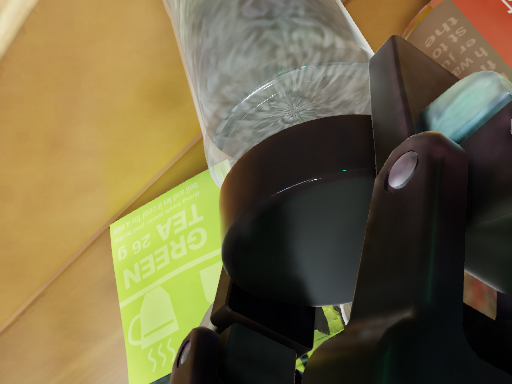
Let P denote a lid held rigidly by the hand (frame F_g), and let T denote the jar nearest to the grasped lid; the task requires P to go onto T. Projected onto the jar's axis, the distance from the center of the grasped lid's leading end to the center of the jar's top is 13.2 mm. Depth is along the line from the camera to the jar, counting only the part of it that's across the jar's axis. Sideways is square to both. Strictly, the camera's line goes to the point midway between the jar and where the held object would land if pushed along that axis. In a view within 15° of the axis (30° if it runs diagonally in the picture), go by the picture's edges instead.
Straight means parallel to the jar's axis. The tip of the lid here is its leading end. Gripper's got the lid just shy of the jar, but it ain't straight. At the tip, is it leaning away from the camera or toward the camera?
Away

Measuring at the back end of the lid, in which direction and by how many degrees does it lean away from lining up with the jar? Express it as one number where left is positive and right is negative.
+8°

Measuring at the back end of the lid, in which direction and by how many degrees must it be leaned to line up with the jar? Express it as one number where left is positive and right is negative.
-8°

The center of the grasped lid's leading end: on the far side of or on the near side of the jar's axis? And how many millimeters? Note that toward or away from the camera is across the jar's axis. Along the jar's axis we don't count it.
0.1 mm to the far side
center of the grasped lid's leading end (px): [330, 198]
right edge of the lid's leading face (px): [444, 164]
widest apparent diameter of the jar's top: 207 px
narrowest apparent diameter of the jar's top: 123 px
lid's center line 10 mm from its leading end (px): [339, 240]
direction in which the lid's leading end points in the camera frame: [-0.08, -0.77, 0.63]
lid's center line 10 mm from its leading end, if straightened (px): [348, 240]
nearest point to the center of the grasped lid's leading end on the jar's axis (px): [331, 197]
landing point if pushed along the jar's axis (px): [308, 150]
